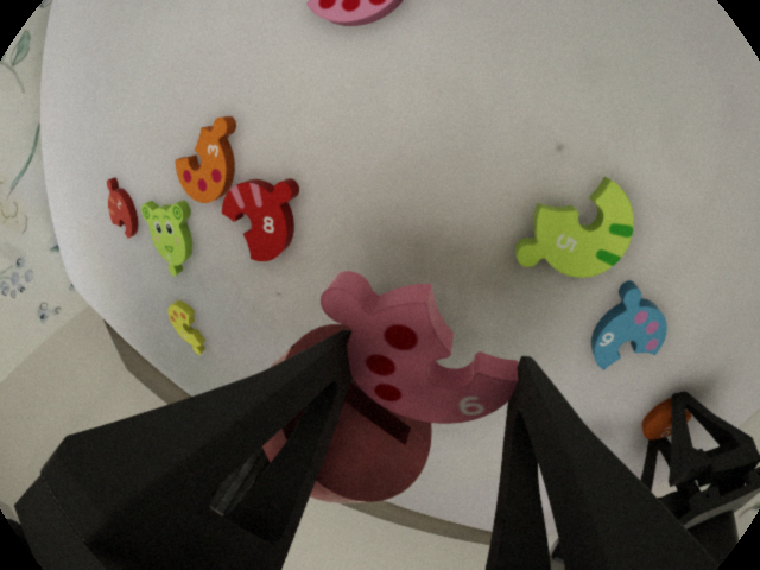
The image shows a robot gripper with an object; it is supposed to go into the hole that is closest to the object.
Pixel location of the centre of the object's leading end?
(378, 392)
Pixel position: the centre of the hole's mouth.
(367, 407)
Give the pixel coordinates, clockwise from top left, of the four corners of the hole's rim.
(327, 362), (410, 427), (405, 445), (317, 380)
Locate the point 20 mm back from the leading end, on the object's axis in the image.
(421, 370)
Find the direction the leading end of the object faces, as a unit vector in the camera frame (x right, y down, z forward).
[-0.63, 0.53, 0.56]
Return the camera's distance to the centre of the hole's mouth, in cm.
11.7 cm
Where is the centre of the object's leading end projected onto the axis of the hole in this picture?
(393, 395)
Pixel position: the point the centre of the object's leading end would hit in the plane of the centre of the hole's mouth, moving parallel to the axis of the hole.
(353, 404)
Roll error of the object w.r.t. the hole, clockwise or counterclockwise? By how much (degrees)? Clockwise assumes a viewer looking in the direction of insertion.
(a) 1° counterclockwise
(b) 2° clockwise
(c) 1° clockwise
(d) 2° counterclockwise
d
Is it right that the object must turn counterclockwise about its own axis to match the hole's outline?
No
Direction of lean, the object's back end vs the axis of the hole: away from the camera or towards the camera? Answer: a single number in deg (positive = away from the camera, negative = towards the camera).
0
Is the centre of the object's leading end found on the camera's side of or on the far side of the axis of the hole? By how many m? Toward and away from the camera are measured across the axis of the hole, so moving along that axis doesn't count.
0.006 m to the camera's side
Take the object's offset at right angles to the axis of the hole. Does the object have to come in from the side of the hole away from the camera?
No
